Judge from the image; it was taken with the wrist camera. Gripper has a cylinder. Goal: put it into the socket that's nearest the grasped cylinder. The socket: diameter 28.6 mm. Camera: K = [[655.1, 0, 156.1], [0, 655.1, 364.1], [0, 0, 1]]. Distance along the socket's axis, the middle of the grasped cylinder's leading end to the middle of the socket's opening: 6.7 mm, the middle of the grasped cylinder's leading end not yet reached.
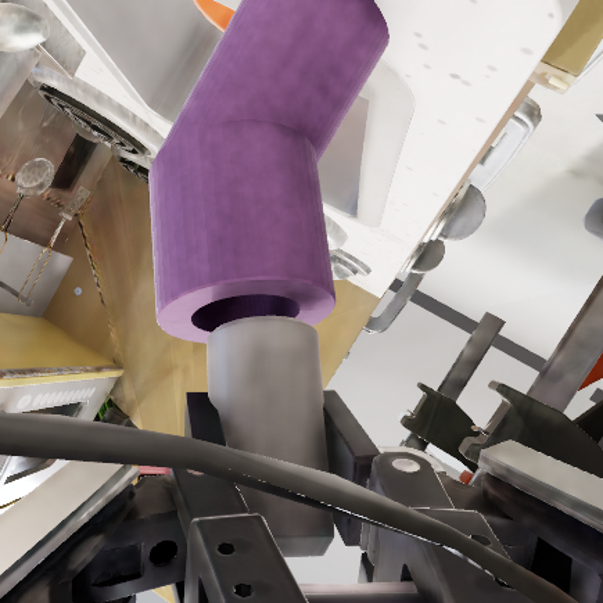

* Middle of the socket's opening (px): (245, 315)
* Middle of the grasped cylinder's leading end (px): (261, 331)
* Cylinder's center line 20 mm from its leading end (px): (265, 409)
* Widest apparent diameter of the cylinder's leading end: 109 px
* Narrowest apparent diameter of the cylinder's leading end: 33 px
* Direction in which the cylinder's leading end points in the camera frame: [-0.01, -0.96, 0.26]
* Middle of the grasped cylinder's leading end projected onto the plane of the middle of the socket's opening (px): (258, 306)
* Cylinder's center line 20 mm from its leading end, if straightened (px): (269, 408)
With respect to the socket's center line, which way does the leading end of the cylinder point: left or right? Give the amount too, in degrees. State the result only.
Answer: 2.4° right
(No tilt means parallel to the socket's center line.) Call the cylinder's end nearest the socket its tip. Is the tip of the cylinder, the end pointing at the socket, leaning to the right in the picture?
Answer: Yes
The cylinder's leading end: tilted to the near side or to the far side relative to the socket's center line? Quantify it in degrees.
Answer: 1.2° to the near side
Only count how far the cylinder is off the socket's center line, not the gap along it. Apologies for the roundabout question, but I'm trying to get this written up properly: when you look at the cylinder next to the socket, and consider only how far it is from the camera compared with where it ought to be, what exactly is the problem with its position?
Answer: It's too close to the camera
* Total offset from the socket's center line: 7 mm
